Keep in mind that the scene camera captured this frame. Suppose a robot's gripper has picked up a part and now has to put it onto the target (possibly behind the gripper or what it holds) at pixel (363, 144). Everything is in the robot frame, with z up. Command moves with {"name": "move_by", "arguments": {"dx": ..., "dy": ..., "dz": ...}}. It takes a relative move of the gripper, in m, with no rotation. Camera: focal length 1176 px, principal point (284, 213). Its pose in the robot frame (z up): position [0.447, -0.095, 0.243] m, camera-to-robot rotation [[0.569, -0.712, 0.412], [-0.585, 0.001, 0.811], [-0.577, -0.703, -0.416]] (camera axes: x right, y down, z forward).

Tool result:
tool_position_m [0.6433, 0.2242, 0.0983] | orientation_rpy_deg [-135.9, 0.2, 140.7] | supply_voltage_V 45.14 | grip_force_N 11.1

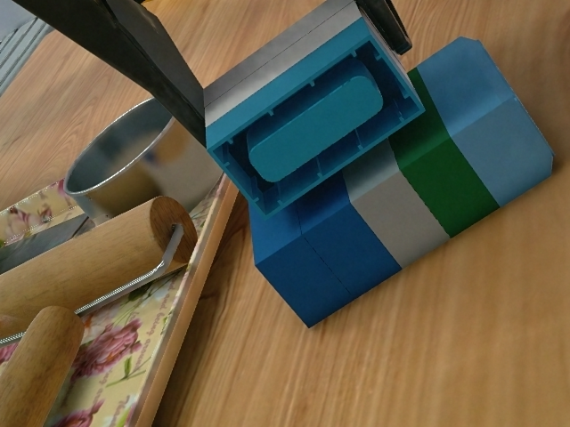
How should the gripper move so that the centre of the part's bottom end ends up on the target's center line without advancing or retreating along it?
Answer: {"name": "move_by", "arguments": {"dx": 0.0025, "dy": -0.0067, "dz": 0.0000}}
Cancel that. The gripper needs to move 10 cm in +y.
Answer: {"name": "move_by", "arguments": {"dx": 0.0000, "dy": 0.1000, "dz": 0.0000}}
